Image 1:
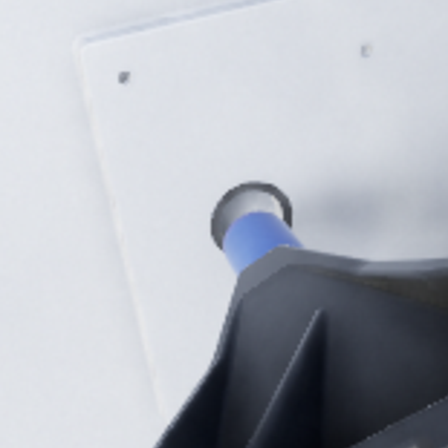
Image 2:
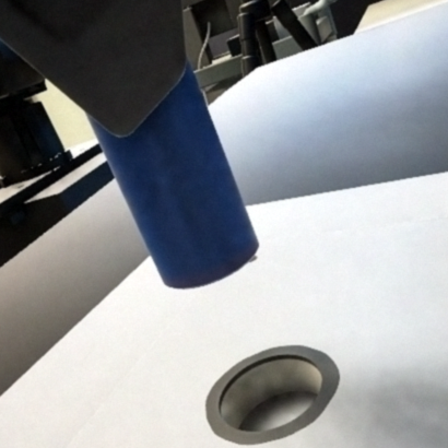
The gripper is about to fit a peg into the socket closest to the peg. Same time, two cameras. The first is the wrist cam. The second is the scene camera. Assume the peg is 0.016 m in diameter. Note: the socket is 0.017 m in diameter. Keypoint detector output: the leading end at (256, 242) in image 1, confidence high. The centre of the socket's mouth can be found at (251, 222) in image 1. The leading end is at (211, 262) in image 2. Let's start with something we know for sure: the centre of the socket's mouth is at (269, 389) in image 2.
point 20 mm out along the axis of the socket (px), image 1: (275, 252)
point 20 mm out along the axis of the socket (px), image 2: (225, 283)
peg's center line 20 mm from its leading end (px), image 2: (161, 143)
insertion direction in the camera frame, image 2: [0.34, 0.88, 0.33]
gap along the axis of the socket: 21.4 mm
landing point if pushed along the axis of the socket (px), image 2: (256, 370)
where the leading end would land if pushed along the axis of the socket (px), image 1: (232, 210)
